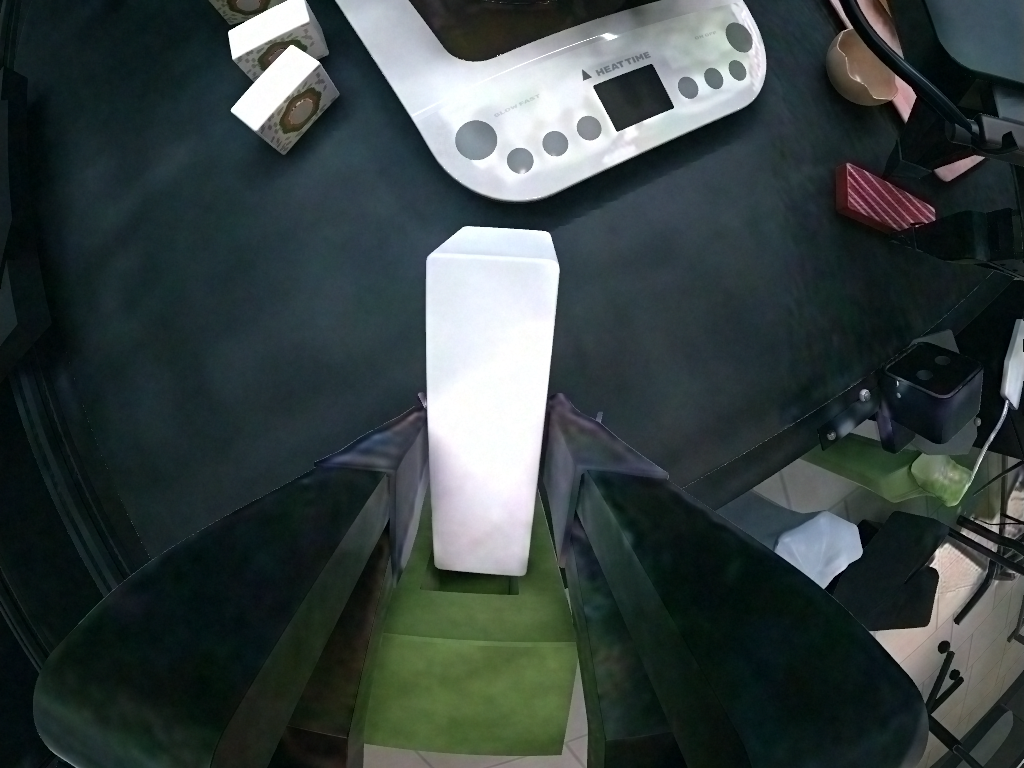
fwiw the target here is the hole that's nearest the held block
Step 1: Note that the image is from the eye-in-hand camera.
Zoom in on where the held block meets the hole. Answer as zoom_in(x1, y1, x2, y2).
zoom_in(210, 130, 810, 730)
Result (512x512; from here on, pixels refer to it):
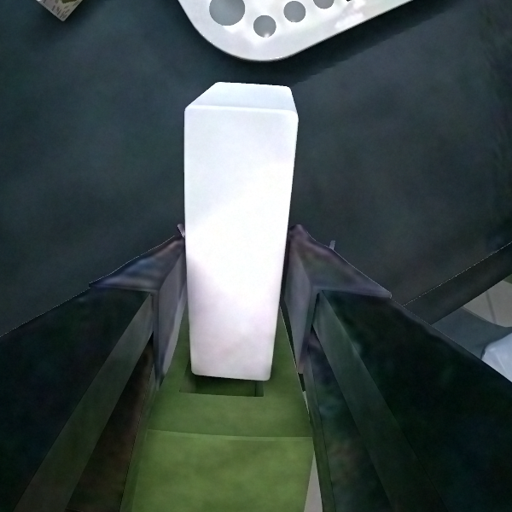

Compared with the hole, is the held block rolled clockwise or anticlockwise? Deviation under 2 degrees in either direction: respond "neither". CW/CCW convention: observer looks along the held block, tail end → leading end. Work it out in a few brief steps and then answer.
Across its leading end, its midline runs from [201, 329] to [270, 335]
Matched to the hole, that would run from [201, 331] to [270, 334]
So it's rolled about 3° clockwise
Answer: Clockwise

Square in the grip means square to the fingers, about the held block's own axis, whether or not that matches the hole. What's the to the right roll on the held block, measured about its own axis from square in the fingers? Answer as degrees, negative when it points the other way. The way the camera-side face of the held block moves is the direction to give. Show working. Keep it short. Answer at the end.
Across its leading end, its midline runs from [201, 329] to [270, 335]
Square in the fingers, that would run from [201, 331] to [270, 334]
So it's rolled about 4° to the left
Answer: -4

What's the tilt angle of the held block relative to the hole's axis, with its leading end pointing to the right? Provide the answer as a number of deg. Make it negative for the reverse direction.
0

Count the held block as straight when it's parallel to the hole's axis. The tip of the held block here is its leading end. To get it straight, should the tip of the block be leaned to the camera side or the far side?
Lean it 20° to the camera side.

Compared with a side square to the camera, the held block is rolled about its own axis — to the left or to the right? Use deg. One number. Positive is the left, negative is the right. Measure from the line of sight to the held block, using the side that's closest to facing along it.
3

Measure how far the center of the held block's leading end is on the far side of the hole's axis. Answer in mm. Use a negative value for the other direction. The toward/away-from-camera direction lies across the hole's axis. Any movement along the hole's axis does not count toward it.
3.4

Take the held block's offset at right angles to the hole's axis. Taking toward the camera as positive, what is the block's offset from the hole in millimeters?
-3.4 mm
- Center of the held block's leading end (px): [236, 333]
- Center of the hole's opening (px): [224, 362]
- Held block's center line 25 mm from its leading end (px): [239, 262]
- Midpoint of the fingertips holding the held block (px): [236, 240]
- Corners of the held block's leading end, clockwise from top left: [210, 293], [271, 298], [269, 382], [191, 375]
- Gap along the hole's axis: 8.4 mm
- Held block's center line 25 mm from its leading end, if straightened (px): [239, 250]
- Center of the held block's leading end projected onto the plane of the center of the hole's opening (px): [235, 358]
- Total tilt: 20 degrees
